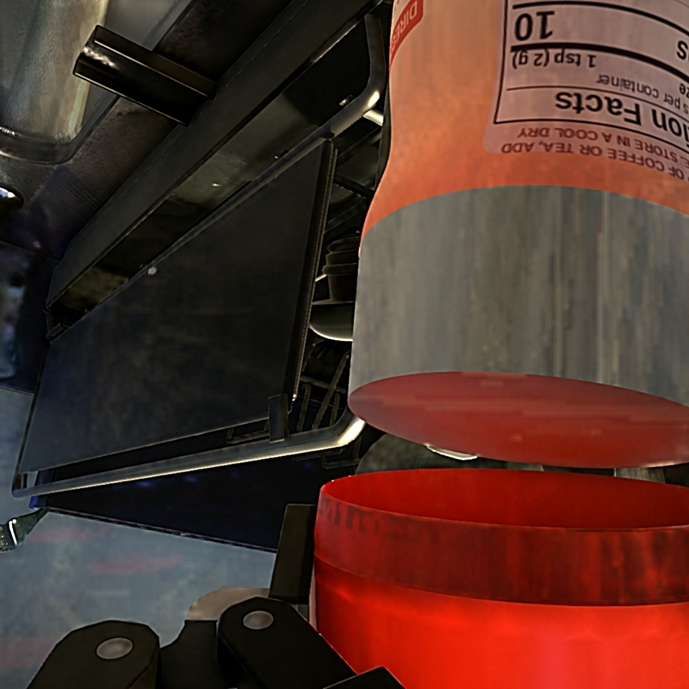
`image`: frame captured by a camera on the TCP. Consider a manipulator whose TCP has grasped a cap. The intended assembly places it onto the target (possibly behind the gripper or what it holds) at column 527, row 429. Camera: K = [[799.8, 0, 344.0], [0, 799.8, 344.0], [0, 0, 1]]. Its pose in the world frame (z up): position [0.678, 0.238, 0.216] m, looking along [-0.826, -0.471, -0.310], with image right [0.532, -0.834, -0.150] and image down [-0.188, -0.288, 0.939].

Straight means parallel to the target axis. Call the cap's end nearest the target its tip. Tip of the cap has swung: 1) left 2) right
1

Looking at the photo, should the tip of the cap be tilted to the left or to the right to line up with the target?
To the right.

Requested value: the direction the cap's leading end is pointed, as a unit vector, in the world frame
[0.16, 0.25, -0.95]

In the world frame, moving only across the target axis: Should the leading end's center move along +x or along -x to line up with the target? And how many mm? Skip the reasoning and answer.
+x, 0.6 mm

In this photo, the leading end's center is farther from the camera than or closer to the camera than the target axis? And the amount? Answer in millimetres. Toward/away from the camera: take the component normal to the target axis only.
Farther, 0.6 mm

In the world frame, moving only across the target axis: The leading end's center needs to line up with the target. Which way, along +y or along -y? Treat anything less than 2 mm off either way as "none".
none

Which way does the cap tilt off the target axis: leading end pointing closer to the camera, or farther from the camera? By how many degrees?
Closer, 17 deg

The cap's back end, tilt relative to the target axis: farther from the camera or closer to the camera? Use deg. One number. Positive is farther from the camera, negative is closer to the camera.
17

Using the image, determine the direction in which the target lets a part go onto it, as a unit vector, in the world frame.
[0.00, 0.00, -1.00]

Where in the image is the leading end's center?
[521, 490]

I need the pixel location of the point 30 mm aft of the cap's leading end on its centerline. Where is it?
[519, 661]

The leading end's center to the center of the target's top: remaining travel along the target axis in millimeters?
11.2 mm

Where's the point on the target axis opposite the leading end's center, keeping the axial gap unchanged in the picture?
[522, 490]

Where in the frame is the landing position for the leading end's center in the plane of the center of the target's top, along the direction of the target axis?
[526, 429]
